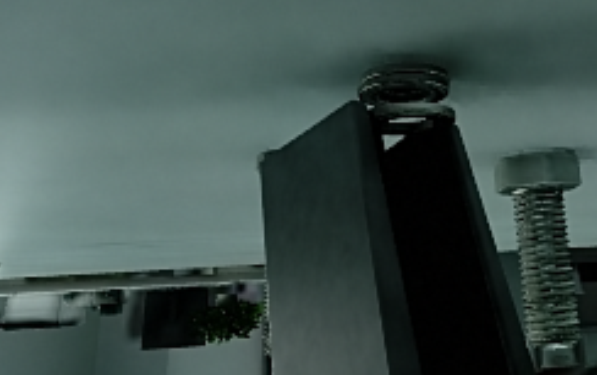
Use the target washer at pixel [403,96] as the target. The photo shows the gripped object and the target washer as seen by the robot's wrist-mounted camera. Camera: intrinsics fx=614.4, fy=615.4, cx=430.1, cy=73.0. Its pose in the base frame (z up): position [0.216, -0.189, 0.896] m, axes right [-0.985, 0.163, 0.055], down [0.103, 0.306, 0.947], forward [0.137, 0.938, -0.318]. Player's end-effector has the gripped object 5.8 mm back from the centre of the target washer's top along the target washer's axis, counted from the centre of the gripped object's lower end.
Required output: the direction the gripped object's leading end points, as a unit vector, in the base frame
[0.01, 0.01, -1.00]
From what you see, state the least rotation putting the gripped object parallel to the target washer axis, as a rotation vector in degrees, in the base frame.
[0, 0, 0]
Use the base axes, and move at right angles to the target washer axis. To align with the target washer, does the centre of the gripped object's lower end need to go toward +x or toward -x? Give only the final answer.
+x
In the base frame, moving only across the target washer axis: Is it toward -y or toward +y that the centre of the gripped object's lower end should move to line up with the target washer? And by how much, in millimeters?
+y, 6 mm
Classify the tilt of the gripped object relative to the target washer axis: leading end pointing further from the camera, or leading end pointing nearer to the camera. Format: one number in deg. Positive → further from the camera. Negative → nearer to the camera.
0.4
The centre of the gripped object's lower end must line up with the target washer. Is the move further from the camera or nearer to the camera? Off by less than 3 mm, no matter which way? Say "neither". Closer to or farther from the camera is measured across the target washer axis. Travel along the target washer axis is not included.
Further
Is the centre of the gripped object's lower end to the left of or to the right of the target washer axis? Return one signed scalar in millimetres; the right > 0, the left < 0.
1
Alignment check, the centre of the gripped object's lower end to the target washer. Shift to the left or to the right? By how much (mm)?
Left, 1 mm
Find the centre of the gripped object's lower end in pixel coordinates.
(407, 115)
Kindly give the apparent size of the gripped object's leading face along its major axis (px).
97 px
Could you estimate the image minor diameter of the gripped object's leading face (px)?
25 px
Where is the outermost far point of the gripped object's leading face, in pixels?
(407, 127)
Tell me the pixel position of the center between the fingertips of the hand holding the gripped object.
(362, 146)
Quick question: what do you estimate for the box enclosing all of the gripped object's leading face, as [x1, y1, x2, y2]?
[358, 101, 455, 127]
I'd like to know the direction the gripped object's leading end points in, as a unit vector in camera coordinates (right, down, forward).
[-0.06, -0.94, 0.32]
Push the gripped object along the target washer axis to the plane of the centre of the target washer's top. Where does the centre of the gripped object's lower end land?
(406, 88)
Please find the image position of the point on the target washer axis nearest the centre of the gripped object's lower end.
(404, 123)
